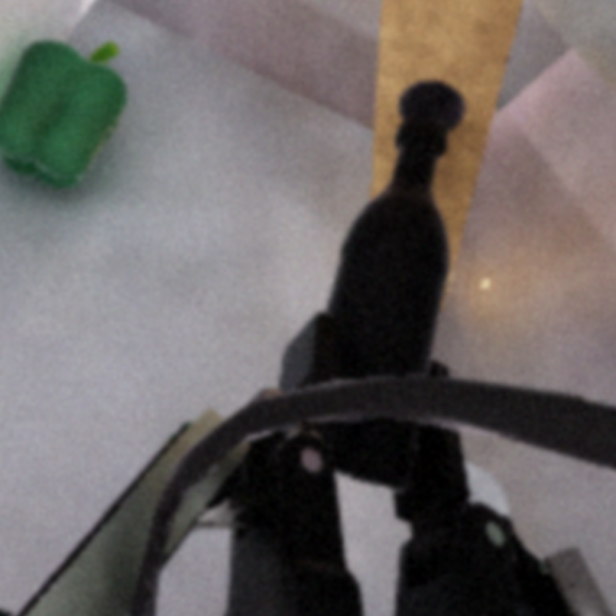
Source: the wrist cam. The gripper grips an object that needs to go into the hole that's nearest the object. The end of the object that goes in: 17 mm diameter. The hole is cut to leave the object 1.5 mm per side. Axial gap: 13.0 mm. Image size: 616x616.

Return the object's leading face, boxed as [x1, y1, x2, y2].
[397, 114, 450, 146]

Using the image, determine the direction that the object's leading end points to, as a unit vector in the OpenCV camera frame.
[0.29, -0.88, 0.38]

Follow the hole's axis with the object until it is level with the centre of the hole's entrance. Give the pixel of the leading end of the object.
[430, 107]

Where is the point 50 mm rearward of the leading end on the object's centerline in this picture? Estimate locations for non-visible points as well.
[391, 268]

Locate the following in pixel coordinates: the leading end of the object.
[423, 131]

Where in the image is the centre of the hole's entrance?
[430, 108]

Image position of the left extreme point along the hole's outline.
[401, 102]

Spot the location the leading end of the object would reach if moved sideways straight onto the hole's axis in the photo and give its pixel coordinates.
[424, 132]

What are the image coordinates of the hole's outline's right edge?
[460, 114]

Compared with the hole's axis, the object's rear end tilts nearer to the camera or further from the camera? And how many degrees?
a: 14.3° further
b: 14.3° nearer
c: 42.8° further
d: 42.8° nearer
a

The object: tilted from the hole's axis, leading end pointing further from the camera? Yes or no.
no
